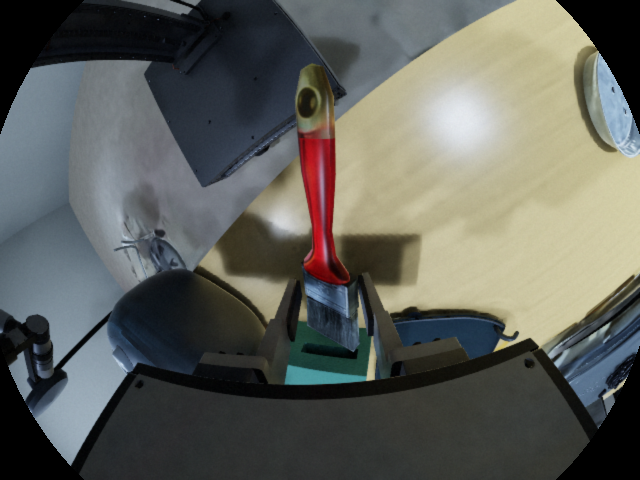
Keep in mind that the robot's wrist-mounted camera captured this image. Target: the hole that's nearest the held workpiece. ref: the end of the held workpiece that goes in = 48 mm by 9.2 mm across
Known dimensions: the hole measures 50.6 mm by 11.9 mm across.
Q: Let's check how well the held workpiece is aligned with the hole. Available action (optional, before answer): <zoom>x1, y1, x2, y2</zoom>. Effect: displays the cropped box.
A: <zoom>120, 110, 420, 410</zoom>
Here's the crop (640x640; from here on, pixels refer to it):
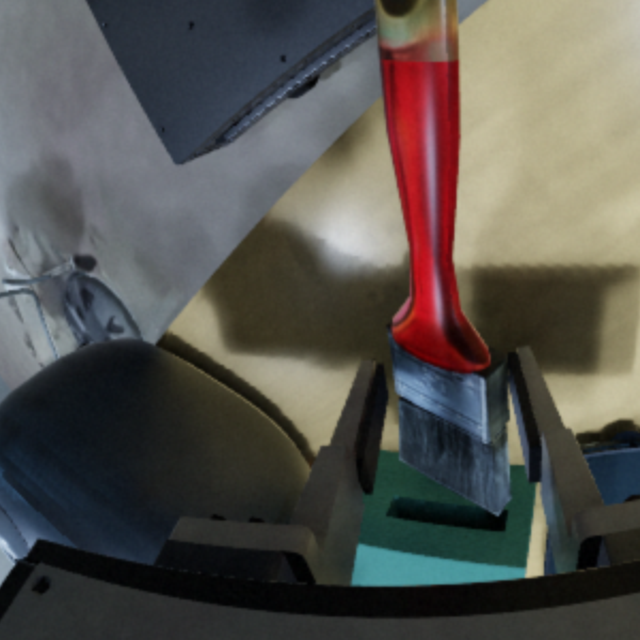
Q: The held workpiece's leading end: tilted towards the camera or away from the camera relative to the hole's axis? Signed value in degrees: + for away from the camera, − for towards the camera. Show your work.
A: Leading end at (452, 479)
50 mm back along its center line: (444, 391)
If it were straight, that would be at (444, 381)
The difference has a component of 9.3 px towards the camera
At about 1.94 px/mm, that's 9.3 / 1.94 = 4.8 mm
Its rear end leans asin(4.8 / 50) = 6° that way, so its leading end points away from the camera
=> 6
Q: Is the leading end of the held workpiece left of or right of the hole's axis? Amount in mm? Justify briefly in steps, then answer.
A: Leading end at (452, 479), hole at (446, 514)
Gap along the axis ≈ 23.3 mm
Pushed straight in, it lands at (455, 513)
Its miss has a component of 8.6 px right
Scale that way ≈ 2.38 px/mm
Offset = 8.6 / 2.38 = 3.6 mm
=> 3.6 mm right
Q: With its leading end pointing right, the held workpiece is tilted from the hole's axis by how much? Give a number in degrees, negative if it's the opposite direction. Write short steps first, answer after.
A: Leading end at (452, 479)
50 mm back along its center line: (444, 391)
If it were straight, that would be at (444, 381)
The difference has a component of 1.5 px left
At about 3.1 px/mm, that's 1.5 / 3.1 = 0.5 mm
Its rear end leans asin(0.5 / 50) = 1° that way, so its leading end points right
=> 1
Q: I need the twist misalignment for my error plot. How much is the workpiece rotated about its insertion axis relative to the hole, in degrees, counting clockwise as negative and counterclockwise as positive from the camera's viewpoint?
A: -25°
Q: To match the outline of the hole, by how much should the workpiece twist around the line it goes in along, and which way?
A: Anticlockwise, 25°.
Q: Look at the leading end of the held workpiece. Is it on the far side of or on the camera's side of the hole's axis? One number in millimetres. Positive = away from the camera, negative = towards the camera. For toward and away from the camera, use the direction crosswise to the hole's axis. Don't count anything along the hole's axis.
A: -0.1
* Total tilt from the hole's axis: 6 degrees
